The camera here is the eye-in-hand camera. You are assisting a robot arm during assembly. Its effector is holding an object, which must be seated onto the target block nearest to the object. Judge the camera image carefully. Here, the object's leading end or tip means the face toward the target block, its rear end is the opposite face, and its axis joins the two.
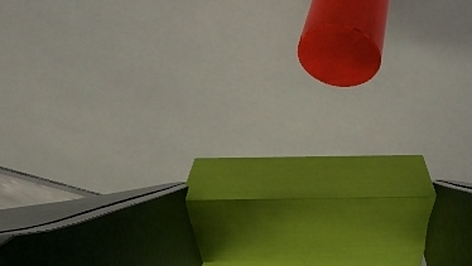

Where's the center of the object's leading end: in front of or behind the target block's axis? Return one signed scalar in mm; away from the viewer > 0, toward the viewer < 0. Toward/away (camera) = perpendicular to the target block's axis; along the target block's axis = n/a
+4
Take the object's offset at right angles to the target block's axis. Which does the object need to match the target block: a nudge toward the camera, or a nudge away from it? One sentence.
It needs a nudge toward the camera.
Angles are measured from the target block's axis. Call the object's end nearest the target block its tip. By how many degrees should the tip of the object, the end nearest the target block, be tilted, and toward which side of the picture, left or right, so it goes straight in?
9° to the right
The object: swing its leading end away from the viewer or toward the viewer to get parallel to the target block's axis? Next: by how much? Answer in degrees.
Toward, 19°
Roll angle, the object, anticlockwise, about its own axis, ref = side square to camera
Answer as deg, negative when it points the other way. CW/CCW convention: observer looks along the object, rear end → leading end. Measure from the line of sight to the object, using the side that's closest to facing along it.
+1
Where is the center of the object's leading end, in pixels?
[310, 197]
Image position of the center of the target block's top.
[338, 58]
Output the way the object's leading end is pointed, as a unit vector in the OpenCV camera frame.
[-0.03, -0.60, 0.80]
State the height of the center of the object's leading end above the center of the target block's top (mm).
43 mm
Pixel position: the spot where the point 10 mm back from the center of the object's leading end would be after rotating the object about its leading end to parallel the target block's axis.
[301, 236]
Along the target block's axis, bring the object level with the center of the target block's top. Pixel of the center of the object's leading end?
[338, 68]
